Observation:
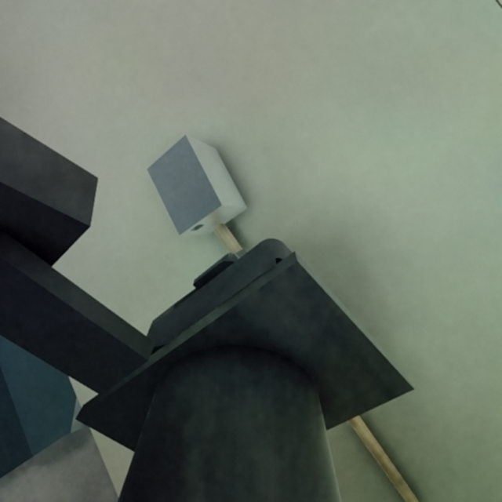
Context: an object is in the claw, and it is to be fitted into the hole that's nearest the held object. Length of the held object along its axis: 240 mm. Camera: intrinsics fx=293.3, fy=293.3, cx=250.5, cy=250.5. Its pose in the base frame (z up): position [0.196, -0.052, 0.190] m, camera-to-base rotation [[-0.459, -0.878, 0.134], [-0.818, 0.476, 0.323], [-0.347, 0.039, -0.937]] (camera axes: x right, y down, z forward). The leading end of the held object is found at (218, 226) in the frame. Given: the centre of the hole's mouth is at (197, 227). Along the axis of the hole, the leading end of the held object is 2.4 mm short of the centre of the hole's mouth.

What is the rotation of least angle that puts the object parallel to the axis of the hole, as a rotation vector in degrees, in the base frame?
[0, 2, -8]

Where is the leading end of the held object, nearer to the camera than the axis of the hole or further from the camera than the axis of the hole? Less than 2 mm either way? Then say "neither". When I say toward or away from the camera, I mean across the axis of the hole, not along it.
Further

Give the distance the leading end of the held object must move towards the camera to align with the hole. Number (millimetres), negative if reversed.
+11.3

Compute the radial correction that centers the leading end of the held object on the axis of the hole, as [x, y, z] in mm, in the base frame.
[0.0, 6.8, 15.5]

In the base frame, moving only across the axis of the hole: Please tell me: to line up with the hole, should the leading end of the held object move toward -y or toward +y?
+y

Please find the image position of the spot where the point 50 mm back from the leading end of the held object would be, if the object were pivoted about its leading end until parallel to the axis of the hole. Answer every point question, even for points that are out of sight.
(252, 293)

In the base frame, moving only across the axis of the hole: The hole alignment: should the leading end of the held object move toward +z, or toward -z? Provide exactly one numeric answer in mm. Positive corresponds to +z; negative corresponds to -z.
+15.5

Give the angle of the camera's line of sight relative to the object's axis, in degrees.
74.1°

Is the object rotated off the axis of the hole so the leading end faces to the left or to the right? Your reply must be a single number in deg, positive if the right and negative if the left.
-7.7

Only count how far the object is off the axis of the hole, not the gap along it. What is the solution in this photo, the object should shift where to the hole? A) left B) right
A

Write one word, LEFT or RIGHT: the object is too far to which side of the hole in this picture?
RIGHT

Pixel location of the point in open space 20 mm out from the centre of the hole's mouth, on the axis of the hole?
(211, 255)

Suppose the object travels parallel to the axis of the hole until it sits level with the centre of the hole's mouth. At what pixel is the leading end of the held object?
(216, 223)

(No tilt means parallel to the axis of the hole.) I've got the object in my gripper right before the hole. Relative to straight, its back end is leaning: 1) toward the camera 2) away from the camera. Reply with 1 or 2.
1

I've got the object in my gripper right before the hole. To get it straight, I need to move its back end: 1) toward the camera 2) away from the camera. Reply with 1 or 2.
2

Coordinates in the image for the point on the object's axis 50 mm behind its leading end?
(261, 287)
